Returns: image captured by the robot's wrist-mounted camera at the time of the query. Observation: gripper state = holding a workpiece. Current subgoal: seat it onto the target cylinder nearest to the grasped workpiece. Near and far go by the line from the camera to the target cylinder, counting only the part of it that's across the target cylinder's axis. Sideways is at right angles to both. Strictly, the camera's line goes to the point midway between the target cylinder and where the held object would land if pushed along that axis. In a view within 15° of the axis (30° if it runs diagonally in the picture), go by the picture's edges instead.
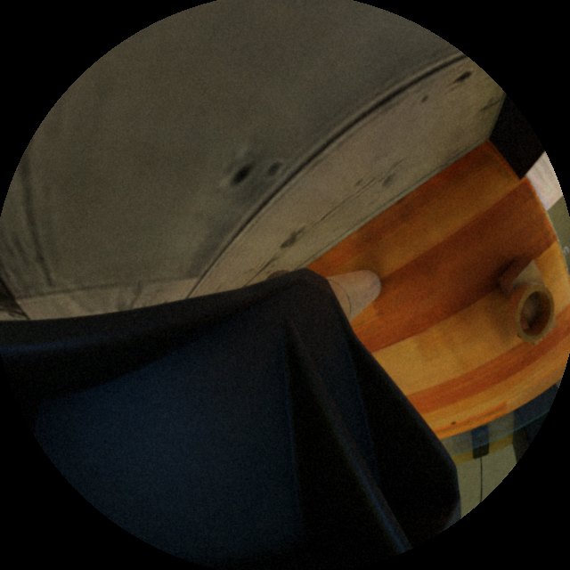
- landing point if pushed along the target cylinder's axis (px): (329, 307)
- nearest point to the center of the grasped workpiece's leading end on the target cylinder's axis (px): (317, 310)
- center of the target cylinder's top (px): (323, 307)
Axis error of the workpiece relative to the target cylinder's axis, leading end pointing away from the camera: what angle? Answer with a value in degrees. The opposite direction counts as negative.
-3
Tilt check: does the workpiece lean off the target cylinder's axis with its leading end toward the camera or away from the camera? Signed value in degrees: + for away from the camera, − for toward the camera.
-3
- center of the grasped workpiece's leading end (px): (323, 310)
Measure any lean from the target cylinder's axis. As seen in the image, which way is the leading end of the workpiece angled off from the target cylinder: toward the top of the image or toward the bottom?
bottom
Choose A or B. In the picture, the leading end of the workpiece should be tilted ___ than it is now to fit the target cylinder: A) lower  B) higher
B
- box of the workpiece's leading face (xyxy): [300, 280, 350, 340]
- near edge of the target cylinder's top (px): (347, 294)
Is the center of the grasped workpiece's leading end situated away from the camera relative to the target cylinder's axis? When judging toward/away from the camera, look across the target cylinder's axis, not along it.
no
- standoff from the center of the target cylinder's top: 7.5 mm
